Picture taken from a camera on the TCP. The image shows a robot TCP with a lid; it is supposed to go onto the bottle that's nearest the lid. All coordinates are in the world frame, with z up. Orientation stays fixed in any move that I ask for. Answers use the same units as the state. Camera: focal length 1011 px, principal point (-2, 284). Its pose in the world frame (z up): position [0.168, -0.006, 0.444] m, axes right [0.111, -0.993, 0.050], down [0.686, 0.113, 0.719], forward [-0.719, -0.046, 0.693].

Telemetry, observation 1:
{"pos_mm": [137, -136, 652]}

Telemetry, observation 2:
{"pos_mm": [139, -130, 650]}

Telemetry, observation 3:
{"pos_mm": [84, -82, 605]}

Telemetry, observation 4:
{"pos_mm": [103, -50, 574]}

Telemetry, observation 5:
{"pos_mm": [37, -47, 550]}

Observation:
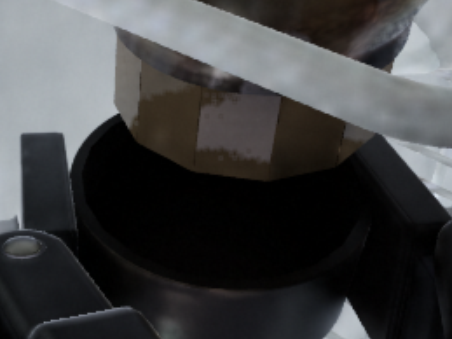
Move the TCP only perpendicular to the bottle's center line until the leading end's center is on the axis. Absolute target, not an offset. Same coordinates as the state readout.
[27, -53, 550]
